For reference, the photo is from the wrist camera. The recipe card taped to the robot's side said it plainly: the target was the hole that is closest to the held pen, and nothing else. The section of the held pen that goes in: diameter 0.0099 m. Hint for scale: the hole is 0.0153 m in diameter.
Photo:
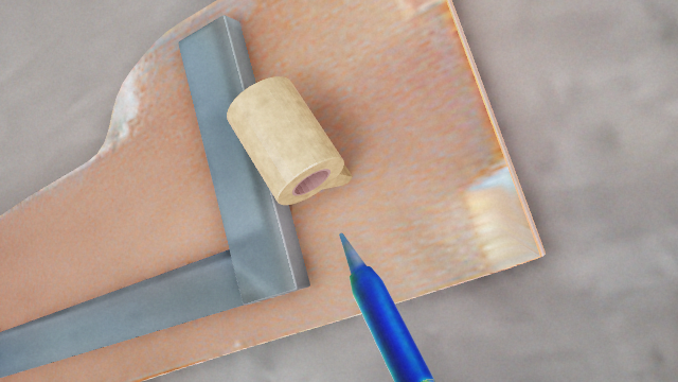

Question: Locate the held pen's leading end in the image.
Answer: [341, 234]

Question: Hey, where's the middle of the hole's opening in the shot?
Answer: [311, 182]

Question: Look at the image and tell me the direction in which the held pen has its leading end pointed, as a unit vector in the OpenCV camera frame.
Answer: [-0.37, -0.71, 0.60]

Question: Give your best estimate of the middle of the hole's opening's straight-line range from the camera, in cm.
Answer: 23.2 cm

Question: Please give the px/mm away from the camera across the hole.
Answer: 0.8

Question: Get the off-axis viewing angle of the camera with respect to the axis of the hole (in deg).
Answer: 71°

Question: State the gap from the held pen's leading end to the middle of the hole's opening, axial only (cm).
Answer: 2.6 cm

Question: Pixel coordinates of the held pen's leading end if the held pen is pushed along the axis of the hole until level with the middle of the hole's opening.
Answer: [305, 177]

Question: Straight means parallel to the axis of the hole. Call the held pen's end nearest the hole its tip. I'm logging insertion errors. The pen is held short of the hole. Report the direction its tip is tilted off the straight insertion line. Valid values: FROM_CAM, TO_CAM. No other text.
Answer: FROM_CAM

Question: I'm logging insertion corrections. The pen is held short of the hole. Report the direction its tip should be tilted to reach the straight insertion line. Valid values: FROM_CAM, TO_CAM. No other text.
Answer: TO_CAM

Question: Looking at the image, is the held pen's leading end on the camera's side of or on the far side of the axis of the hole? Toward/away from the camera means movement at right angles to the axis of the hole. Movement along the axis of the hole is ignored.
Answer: Camera's side

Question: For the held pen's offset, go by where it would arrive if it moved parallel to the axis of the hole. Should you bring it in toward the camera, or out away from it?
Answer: Out away from it

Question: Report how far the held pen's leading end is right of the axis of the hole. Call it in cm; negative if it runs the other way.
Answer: -0.1

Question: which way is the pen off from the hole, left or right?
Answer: left

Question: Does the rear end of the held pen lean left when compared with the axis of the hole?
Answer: Yes

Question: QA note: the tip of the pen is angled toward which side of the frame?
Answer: Right
